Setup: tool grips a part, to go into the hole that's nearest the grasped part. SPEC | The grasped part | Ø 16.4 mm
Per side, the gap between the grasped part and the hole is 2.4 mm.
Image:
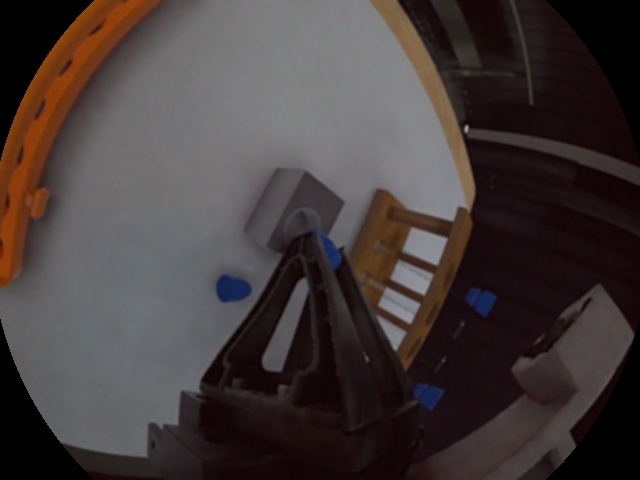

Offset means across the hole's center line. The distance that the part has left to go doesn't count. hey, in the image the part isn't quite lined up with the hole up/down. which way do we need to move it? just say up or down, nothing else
up
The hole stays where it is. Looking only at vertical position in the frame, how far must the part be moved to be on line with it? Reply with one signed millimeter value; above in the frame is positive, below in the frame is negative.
+4.6 mm
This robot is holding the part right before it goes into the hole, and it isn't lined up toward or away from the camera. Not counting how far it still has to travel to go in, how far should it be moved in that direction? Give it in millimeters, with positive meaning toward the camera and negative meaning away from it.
+2.4 mm
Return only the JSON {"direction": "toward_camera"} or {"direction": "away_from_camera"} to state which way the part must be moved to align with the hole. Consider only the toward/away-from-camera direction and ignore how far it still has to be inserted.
{"direction": "toward_camera"}
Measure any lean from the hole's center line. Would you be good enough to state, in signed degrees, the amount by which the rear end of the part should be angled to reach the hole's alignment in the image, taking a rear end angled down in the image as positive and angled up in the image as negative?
-8°
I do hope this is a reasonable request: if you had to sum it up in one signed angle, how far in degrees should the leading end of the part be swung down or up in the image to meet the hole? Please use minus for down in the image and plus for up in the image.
-8°
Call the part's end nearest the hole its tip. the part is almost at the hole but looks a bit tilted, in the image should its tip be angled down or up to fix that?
its tip should be angled down.
